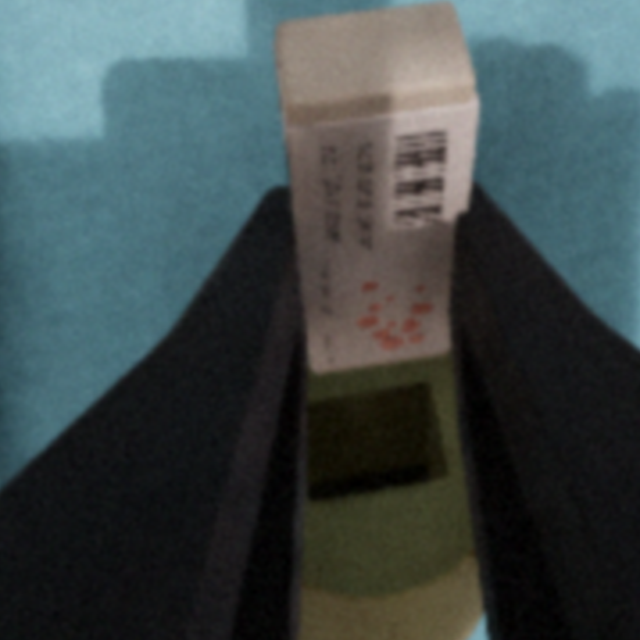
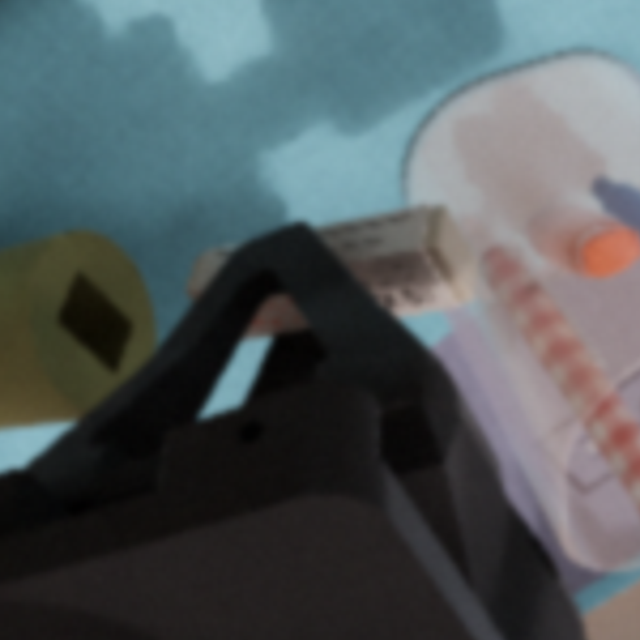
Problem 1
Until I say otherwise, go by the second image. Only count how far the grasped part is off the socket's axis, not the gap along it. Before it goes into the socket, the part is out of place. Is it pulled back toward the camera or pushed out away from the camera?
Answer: Pushed out

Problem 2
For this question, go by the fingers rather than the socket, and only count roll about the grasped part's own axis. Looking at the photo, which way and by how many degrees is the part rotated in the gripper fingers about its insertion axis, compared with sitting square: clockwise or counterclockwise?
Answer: counterclockwise, 7°
